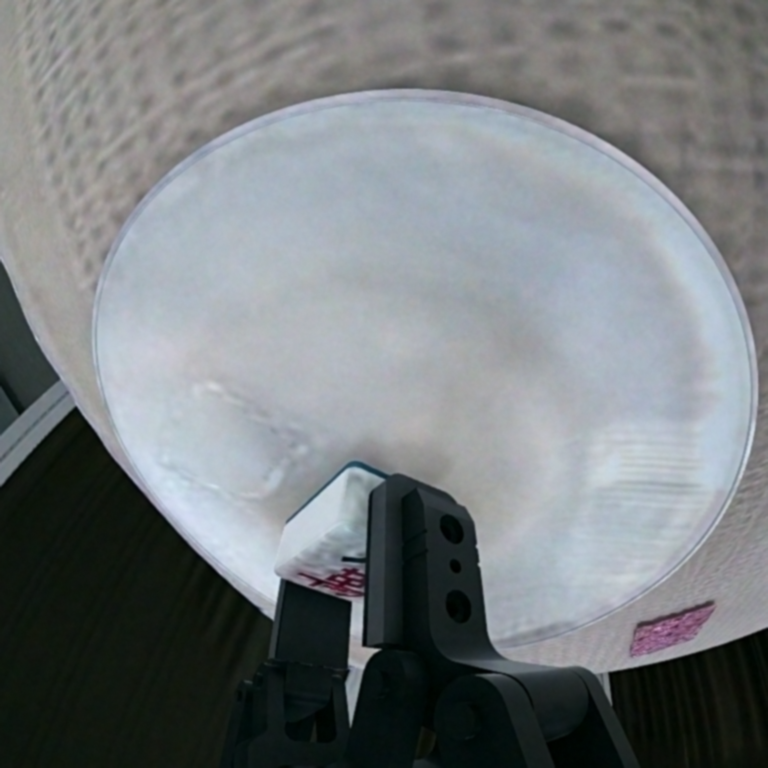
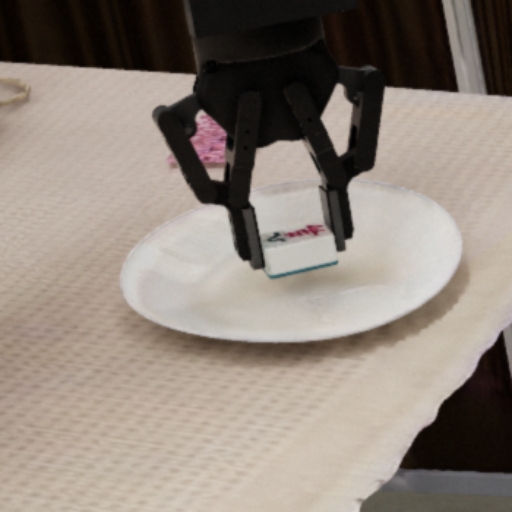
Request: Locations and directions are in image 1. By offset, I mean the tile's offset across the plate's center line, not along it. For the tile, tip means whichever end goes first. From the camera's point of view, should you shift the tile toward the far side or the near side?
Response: The near side
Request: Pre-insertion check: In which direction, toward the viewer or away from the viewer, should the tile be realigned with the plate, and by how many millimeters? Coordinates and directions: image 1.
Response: Toward the viewer, 1 mm
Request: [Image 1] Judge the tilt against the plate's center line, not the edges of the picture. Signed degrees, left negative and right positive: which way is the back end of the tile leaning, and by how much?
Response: +7°
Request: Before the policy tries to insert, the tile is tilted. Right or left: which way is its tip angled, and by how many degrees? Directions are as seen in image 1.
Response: Left, 7 degrees
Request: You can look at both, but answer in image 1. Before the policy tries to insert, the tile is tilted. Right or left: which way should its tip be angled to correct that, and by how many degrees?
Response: Right, 7 degrees
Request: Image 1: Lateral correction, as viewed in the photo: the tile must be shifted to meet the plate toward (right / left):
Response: Right
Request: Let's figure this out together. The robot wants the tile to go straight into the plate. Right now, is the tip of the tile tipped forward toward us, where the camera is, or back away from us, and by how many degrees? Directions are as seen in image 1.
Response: Forward toward us, 2 degrees.
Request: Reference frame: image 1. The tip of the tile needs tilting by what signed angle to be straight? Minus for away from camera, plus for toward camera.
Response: -2°
